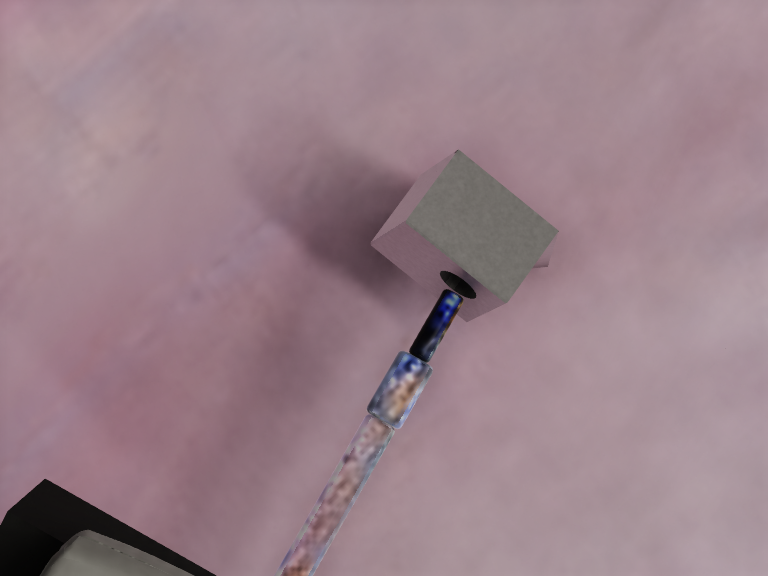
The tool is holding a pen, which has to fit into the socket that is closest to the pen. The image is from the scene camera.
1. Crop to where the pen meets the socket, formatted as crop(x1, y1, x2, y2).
crop(360, 240, 510, 390)
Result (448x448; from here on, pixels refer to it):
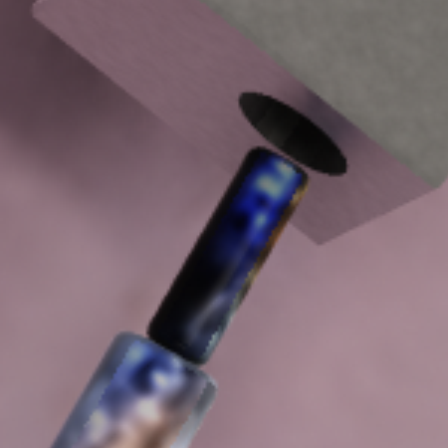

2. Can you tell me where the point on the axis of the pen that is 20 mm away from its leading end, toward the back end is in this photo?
(167, 363)

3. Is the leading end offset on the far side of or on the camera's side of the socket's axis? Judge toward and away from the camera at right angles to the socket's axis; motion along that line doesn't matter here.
Far side

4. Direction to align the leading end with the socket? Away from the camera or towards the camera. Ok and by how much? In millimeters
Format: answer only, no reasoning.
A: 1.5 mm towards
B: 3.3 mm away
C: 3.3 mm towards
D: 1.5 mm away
C

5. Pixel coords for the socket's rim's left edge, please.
(239, 95)

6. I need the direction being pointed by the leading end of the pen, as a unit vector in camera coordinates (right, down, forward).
[0.50, -0.86, 0.07]

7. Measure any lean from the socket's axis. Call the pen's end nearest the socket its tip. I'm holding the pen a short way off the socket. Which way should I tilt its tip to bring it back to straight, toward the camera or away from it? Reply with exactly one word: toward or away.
away

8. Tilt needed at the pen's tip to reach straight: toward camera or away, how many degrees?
Away, 14°

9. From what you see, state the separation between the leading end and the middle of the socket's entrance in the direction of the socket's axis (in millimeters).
1.1 mm

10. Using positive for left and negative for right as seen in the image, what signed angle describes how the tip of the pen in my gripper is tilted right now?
6°

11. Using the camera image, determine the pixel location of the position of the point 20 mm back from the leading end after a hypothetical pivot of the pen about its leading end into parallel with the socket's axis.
(152, 341)

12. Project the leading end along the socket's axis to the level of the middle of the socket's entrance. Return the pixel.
(291, 148)

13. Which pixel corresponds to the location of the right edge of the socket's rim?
(346, 172)

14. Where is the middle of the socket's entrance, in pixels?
(292, 133)
